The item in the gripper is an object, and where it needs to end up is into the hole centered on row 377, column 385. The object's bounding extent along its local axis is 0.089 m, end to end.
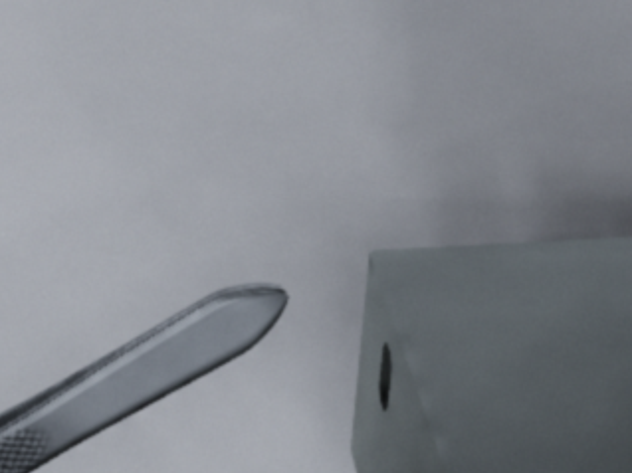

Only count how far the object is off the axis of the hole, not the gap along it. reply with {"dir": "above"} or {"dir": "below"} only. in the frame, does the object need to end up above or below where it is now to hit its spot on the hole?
{"dir": "below"}
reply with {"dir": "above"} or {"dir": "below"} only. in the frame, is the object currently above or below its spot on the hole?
{"dir": "above"}
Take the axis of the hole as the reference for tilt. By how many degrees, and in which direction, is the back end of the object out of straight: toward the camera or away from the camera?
6°, away from the camera
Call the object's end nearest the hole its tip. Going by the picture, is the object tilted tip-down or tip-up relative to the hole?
tip-up
